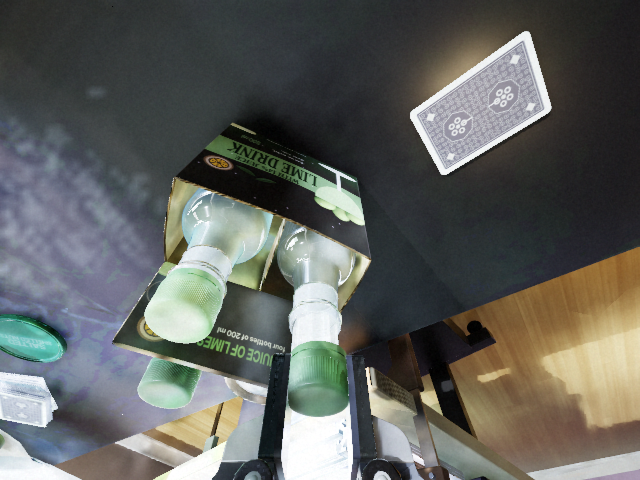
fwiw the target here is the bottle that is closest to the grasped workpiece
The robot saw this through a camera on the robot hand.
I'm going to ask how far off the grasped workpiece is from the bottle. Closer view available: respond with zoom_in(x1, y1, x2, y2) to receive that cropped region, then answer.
zoom_in(280, 310, 390, 420)
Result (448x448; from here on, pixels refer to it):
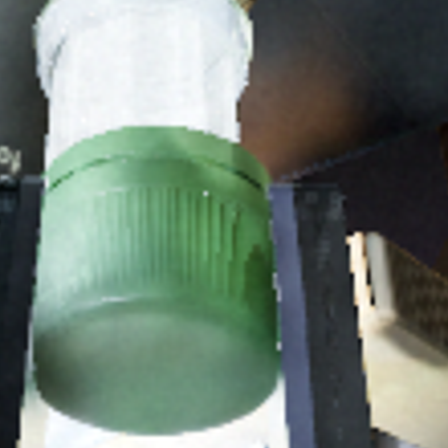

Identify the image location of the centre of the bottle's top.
[141, 177]

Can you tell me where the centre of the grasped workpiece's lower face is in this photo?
[156, 198]

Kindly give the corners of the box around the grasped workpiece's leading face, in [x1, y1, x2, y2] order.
[38, 122, 273, 265]

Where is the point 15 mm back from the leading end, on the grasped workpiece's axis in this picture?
[155, 337]

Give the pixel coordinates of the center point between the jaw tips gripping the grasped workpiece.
[156, 230]

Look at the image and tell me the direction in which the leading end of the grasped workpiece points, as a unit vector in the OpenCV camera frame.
[0.00, -0.56, 0.83]

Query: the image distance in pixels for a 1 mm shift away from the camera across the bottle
5.8

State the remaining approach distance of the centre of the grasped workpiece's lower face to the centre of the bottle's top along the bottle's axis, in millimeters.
1.2 mm

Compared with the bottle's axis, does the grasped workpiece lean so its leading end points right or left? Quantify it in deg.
0 degrees

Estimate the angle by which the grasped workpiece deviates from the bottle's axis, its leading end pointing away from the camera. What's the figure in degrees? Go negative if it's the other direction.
0

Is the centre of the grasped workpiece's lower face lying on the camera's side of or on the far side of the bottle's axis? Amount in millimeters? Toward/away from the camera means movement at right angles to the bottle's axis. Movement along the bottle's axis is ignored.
far side, 1.8 mm
